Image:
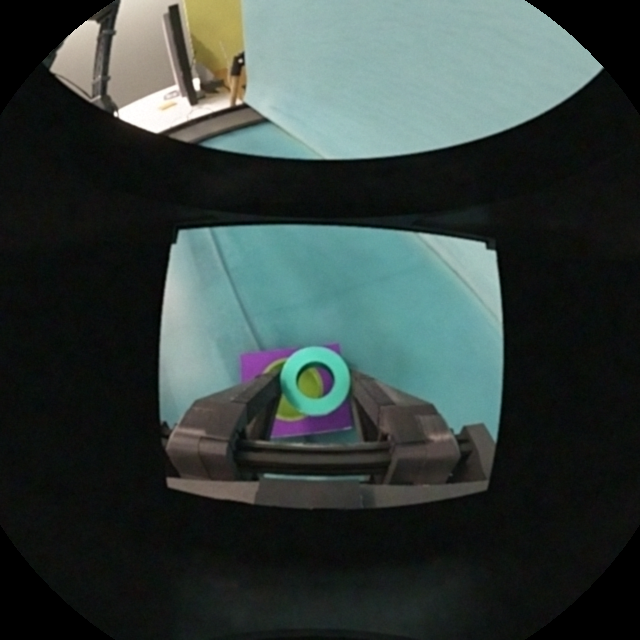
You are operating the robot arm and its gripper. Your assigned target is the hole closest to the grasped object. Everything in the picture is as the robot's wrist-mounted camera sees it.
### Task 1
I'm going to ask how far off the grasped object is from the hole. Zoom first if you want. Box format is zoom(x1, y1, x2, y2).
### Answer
zoom(230, 280, 400, 450)
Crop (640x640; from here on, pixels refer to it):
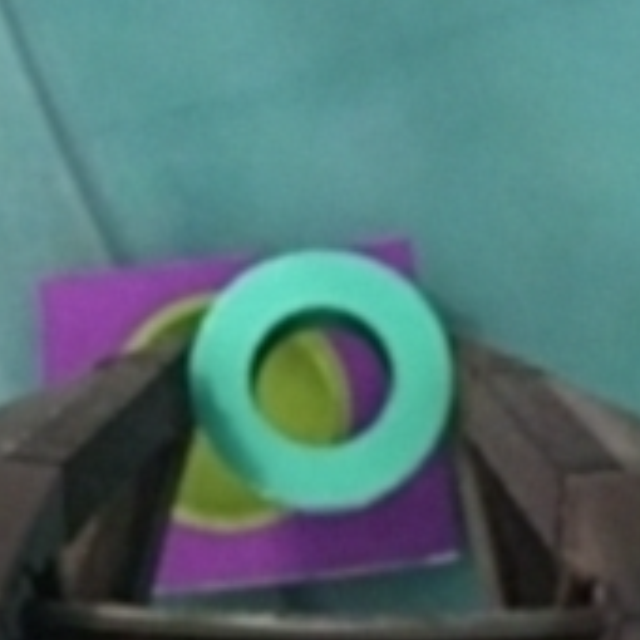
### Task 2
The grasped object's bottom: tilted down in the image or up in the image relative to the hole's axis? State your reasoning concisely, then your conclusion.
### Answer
Bottom at (322, 393)
10 mm back along its center line: (321, 385)
If it were straight, that would be at (322, 381)
The difference has a component of 3.6 px down in the image
At about 5.63 px/mm, that's 3.6 / 5.63 = 0.6 mm
Its top leans asin(0.6 / 10) = 3° that way, so its bottom points up in the image
So: Up
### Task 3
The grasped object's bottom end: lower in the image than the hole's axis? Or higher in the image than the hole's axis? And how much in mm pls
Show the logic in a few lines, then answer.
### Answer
Bottom at (322, 393), hole at (226, 408)
Gap along the axis ≈ 21.0 mm
Pushed straight in, it lands at (323, 416)
Its miss has a component of 6.7 px down in the image
Scale that way ≈ 4.8 px/mm
Offset = 6.7 / 4.8 = 1.4 mm
So: Lower, 1.4 mm
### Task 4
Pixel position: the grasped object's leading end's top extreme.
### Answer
(323, 280)
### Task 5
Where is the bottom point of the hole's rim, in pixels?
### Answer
(223, 516)
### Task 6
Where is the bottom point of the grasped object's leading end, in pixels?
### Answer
(322, 511)
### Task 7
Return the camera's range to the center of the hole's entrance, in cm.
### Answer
20.2 cm
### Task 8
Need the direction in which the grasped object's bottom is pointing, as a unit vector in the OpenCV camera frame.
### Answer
[-0.01, 0.39, 0.92]
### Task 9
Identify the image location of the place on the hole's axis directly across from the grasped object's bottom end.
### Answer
(215, 385)
